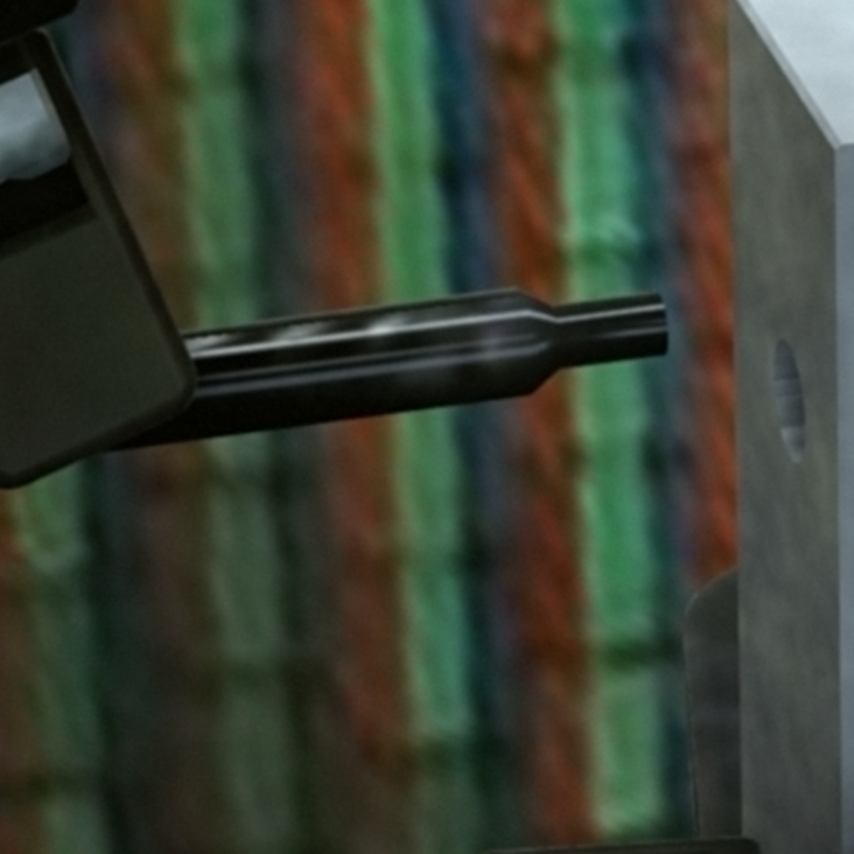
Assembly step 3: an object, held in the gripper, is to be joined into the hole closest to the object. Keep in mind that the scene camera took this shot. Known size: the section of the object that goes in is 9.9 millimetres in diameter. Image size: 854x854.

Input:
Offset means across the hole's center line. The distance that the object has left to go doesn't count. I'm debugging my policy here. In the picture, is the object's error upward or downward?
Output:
Upward
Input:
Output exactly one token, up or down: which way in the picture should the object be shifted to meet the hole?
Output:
down
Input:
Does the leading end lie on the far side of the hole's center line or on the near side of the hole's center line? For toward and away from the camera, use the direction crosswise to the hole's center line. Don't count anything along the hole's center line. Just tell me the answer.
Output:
far side
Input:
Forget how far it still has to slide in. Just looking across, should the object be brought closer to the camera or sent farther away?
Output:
closer
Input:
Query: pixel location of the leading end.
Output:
(660, 323)
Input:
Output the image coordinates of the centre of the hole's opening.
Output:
(789, 400)
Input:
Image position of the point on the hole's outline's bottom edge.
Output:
(797, 463)
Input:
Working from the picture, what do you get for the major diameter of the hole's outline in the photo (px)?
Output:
126
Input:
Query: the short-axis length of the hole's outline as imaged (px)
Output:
28
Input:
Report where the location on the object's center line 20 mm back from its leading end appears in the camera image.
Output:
(447, 351)
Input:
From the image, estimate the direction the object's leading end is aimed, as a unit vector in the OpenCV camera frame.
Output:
[0.96, -0.13, 0.23]
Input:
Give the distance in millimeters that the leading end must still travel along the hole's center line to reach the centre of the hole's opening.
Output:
10.9 mm
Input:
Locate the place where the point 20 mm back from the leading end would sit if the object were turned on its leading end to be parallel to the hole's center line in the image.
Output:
(447, 349)
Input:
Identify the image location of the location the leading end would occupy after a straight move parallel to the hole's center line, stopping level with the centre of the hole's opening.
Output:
(775, 309)
